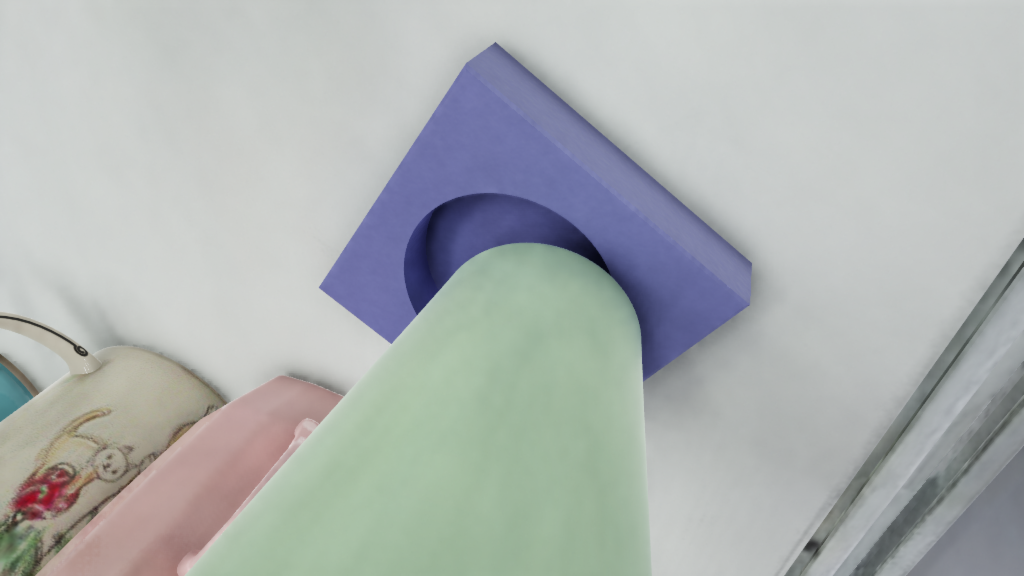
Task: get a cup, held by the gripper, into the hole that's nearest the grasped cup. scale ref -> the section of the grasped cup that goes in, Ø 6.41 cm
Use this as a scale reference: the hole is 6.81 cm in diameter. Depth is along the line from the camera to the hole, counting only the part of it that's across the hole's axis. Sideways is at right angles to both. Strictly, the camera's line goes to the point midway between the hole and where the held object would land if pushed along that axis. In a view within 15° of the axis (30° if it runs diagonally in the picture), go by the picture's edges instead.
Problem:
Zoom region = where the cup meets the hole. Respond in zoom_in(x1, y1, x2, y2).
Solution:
zoom_in(350, 0, 920, 570)
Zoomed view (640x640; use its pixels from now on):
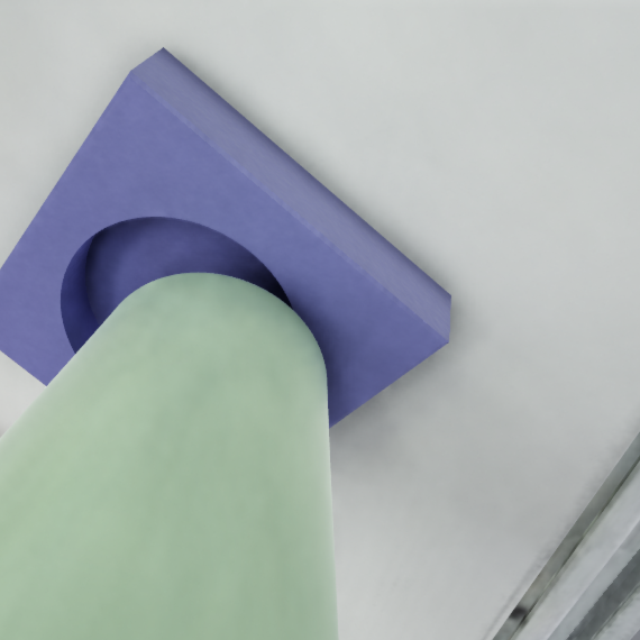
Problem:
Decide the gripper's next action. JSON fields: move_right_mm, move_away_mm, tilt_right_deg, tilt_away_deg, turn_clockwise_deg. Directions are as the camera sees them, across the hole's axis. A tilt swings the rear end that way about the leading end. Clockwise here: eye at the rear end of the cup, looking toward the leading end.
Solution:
{"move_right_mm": -13.6, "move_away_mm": -2.5, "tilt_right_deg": -3, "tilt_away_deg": 2, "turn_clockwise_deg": 0}
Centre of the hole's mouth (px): (174, 332)
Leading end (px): (212, 368)
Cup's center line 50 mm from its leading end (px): (162, 503)
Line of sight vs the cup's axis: 38 degrees
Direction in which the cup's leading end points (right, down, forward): [0.25, -0.53, 0.81]
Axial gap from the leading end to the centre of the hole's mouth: 3.1 mm
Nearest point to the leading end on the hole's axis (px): (171, 338)
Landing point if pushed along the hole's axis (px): (215, 362)
